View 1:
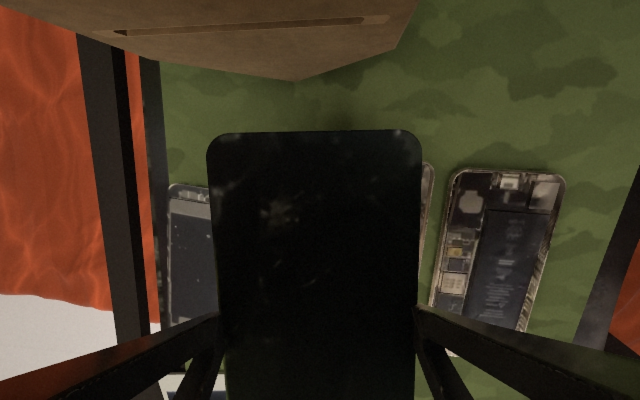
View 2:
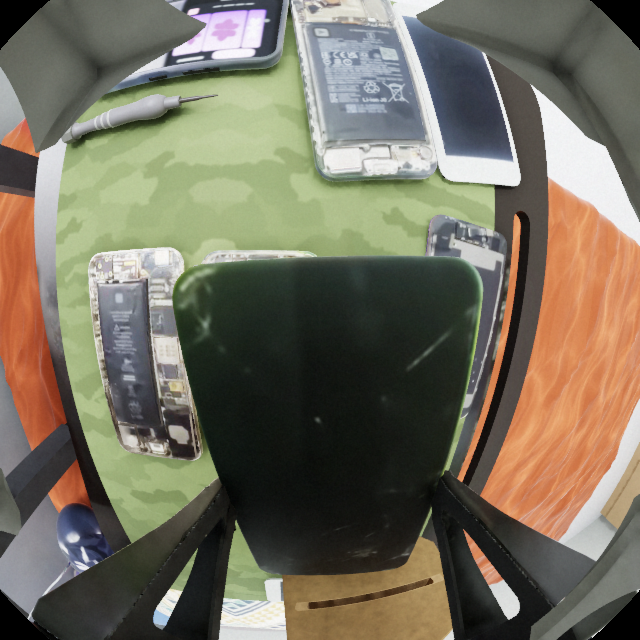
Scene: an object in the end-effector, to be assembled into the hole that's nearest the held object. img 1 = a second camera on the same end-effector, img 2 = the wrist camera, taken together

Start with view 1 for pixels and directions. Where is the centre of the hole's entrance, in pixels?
[234, 27]
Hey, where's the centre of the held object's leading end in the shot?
[313, 130]
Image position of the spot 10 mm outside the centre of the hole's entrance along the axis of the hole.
[237, 64]
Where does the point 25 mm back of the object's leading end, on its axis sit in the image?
[315, 203]
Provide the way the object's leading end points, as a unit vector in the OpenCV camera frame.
[-0.02, -0.99, -0.15]
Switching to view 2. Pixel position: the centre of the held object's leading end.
[333, 573]
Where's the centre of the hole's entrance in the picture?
[373, 596]
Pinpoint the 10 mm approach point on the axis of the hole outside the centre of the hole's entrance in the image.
[375, 590]
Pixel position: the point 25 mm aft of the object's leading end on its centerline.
[333, 555]
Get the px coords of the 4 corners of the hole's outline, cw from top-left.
[307, 602], [431, 576], [434, 582], [308, 609]
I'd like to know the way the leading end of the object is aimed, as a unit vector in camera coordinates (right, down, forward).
[0.03, 0.95, 0.31]
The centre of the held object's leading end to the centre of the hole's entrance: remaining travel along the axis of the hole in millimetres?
30 mm
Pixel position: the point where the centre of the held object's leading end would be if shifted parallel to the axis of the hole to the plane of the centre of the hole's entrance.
[332, 593]
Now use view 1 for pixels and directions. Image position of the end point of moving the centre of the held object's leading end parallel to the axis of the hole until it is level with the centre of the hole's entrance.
[312, 32]
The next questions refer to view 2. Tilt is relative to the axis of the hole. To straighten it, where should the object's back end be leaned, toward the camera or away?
It should be leaned away from the camera.
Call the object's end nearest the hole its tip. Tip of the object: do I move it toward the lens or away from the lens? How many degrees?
Toward the lens, 6°
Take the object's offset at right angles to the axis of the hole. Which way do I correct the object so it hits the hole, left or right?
right
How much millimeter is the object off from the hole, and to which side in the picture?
24 mm to the left
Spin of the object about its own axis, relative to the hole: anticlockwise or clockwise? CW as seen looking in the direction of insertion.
Clockwise
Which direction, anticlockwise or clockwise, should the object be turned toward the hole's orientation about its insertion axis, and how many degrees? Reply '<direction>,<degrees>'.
anticlockwise,7
